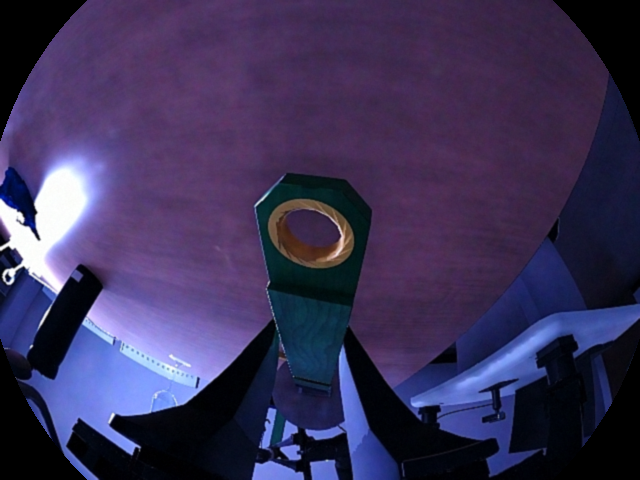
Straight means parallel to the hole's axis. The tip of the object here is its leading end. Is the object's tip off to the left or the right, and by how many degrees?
The left, 5.6°

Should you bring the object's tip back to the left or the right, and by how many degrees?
The right, 5.6°

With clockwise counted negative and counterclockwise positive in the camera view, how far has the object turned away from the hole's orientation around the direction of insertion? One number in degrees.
-5.5°

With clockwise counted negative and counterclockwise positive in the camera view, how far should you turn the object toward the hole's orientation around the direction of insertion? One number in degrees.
+5.5°

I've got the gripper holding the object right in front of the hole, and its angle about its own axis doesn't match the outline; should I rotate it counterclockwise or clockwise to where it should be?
Rotate it 5.5° counterclockwise.

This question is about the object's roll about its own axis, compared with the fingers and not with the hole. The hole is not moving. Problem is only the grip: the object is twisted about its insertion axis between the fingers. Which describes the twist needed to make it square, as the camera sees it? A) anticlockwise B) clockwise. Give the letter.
A

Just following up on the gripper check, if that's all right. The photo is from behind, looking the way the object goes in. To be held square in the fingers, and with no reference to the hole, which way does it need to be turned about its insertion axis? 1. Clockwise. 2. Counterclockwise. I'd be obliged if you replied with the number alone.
2

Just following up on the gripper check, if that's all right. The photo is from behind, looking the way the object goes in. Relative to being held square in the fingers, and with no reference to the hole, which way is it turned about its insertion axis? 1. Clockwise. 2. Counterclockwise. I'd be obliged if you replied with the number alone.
1
